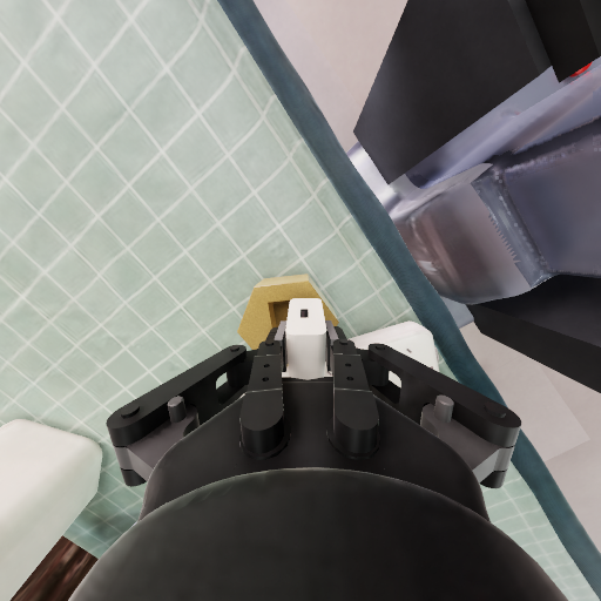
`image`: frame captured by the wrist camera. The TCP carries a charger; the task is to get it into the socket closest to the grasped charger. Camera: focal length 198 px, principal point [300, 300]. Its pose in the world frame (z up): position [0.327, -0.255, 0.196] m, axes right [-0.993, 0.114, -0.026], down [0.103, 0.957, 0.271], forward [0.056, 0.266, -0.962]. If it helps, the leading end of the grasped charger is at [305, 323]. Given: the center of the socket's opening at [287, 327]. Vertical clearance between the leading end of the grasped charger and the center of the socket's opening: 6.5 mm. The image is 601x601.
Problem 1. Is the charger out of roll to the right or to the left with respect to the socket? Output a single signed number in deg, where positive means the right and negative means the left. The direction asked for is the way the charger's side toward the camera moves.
5.4
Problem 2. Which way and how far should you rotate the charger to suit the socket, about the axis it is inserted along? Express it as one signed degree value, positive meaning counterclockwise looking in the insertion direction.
+5.4°
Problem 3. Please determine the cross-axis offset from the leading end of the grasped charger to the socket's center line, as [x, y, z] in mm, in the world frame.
[17.9, 5.3, 0.0]
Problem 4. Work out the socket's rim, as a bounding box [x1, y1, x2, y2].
[267, 299, 305, 353]
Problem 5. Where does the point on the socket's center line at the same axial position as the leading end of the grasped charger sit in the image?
[286, 330]
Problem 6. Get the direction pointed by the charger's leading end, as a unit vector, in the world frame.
[-0.01, -0.19, -0.98]
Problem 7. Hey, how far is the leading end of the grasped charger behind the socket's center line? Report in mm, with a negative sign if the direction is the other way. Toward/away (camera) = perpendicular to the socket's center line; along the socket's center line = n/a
-9.2
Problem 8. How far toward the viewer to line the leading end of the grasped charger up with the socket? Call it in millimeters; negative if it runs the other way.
-9.2
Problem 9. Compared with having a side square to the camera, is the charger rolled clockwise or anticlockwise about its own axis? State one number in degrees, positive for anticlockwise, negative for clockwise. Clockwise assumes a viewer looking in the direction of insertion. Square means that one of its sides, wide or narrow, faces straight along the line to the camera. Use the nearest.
-0.1
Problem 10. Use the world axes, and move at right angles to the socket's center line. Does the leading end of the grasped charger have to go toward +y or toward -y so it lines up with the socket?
+y
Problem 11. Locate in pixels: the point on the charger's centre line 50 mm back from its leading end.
[306, 365]
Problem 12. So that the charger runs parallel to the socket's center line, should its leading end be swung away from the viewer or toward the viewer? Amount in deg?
away, 10.9°
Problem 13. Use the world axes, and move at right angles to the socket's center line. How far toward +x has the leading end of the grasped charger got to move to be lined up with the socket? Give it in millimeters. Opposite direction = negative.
17.9
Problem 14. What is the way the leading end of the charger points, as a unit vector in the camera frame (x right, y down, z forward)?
[0.02, -0.45, 0.89]
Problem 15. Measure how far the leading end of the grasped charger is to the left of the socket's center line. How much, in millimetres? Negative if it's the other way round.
-16.3
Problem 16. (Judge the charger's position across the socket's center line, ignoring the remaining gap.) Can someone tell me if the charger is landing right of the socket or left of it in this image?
It's landing right of it.
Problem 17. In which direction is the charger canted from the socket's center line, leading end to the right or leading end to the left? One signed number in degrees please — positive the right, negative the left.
-1.8
